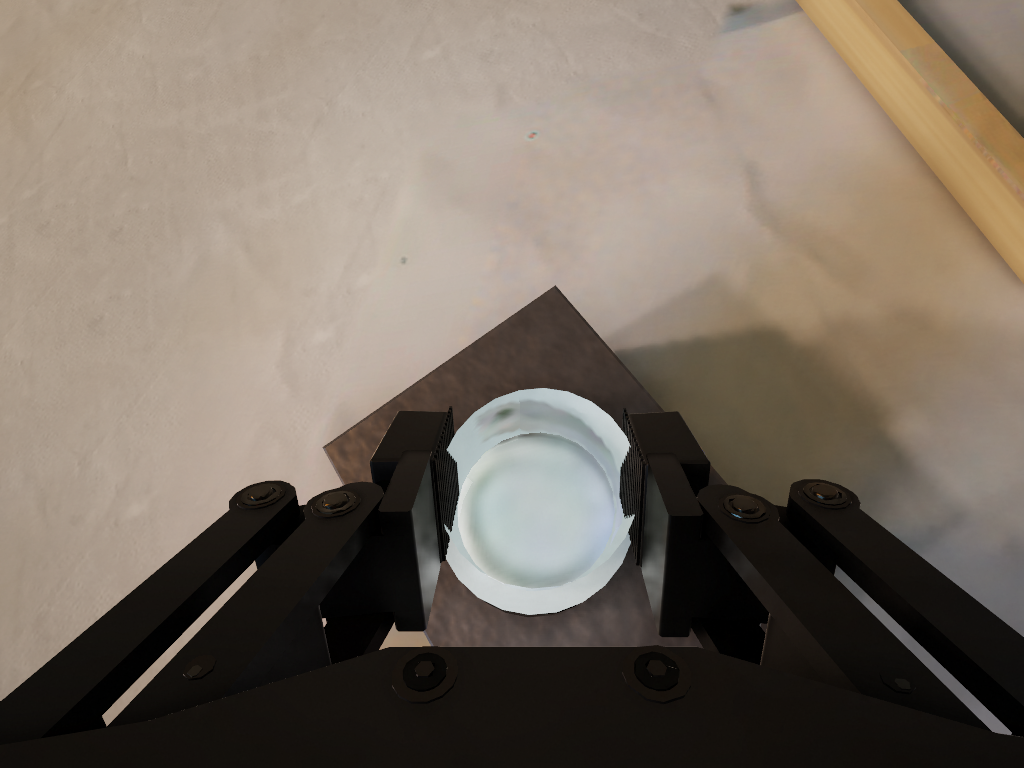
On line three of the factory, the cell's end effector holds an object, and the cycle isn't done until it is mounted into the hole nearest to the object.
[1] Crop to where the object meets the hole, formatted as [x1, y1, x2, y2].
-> [380, 320, 700, 640]
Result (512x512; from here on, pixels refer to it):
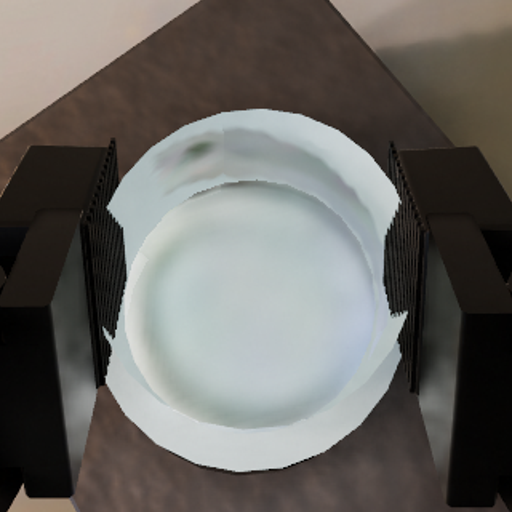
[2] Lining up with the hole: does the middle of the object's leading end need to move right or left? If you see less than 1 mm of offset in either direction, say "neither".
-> neither
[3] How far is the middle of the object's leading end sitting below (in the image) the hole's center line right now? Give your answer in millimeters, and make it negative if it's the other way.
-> -0.1
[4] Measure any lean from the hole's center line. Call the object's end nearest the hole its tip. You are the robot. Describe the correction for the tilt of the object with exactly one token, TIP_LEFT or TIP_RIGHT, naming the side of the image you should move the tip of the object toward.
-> TIP_RIGHT
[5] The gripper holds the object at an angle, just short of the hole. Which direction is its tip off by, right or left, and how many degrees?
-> Left, 8 degrees
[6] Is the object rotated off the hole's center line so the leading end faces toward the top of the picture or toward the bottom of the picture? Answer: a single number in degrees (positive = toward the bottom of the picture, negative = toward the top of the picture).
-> -1
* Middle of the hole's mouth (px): (247, 325)
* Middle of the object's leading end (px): (247, 322)
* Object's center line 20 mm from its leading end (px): (247, 303)
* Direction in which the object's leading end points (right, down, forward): [0.04, 0.34, 0.94]
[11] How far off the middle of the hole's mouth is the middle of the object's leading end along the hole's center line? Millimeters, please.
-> Can't tell exactly when looking along the axis: roughly 0 to 5 mm. A side view would settle it.
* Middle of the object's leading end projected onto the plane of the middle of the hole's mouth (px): (249, 325)
